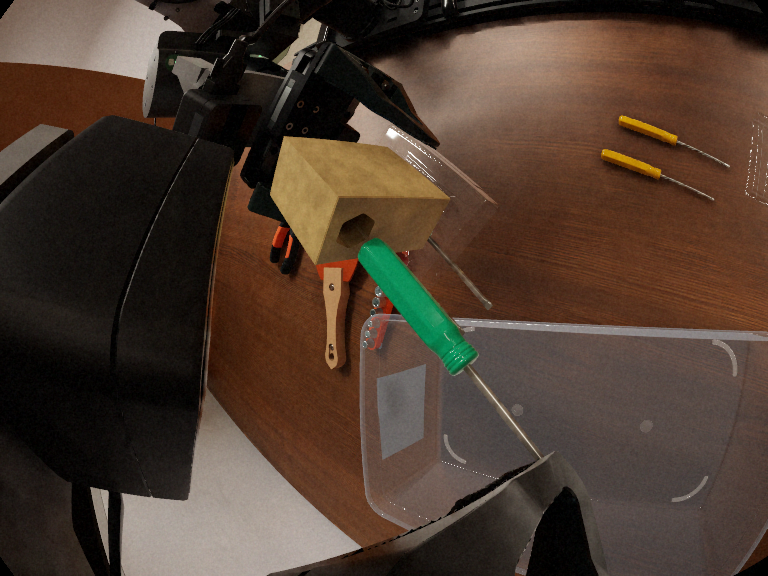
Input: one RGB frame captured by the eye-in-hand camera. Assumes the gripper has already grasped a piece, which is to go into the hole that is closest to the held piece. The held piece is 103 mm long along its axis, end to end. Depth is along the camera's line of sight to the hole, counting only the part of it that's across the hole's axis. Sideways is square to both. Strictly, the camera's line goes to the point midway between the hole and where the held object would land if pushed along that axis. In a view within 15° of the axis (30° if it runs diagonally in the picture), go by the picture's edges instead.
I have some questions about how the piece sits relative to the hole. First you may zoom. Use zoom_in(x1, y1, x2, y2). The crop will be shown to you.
zoom_in(300, 170, 480, 350)
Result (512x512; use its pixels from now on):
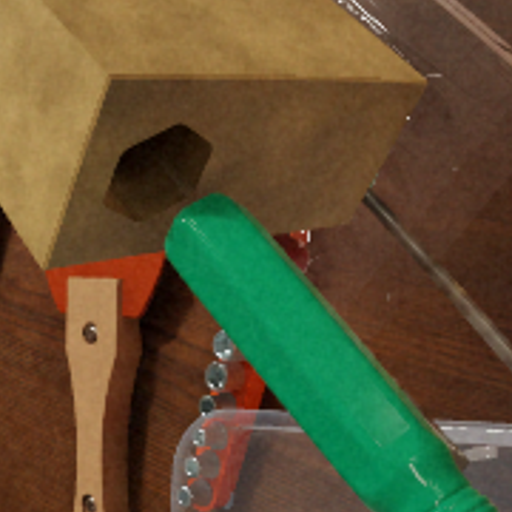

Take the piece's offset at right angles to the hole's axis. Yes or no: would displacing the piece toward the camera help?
Yes

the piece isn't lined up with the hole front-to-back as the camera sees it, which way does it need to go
forward, toward the camera

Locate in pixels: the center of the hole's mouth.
(159, 174)

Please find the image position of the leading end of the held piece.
(195, 219)

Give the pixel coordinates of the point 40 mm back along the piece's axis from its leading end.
(400, 467)

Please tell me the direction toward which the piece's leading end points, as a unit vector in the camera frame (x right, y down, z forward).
[-0.56, -0.71, 0.44]

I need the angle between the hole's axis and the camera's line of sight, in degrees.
52 degrees

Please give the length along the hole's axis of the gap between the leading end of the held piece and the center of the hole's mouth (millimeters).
7.6 mm

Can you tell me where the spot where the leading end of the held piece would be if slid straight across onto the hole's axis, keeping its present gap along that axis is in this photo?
(190, 212)

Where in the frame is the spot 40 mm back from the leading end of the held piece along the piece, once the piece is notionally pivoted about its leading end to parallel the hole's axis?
(399, 466)

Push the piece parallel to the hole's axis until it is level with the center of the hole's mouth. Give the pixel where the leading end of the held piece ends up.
(164, 181)
